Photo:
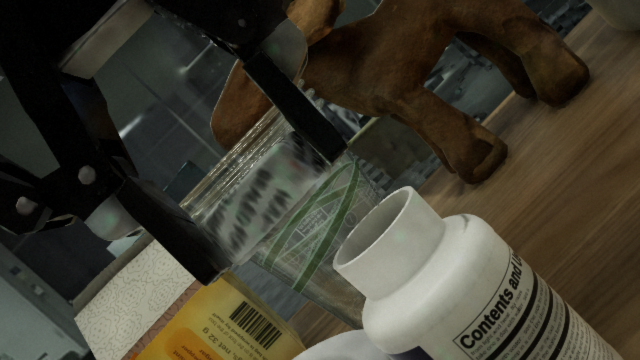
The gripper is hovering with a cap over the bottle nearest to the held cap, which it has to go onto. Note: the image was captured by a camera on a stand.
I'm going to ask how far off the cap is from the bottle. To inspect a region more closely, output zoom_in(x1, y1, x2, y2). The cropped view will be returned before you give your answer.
zoom_in(160, 60, 460, 360)
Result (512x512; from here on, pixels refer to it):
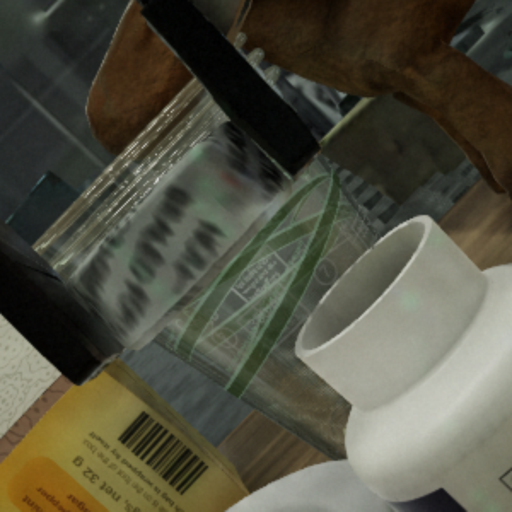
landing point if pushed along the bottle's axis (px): (289, 341)
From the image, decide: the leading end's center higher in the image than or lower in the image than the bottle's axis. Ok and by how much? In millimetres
15 mm lower
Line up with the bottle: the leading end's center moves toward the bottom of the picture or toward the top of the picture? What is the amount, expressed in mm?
15 mm up
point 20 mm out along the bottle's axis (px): (273, 199)
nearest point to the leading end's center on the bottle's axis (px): (284, 210)
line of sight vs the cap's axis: 88°
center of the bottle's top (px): (361, 284)
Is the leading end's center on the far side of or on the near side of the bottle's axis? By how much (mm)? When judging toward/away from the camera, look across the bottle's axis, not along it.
9 mm to the far side
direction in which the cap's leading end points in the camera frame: [0.71, 0.70, 0.03]
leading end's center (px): (215, 271)
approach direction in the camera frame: [0.71, 0.69, 0.13]
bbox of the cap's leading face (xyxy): [134, 189, 297, 355]
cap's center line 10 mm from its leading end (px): (173, 229)
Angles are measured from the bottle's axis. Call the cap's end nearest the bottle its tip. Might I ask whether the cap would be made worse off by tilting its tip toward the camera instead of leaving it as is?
Yes
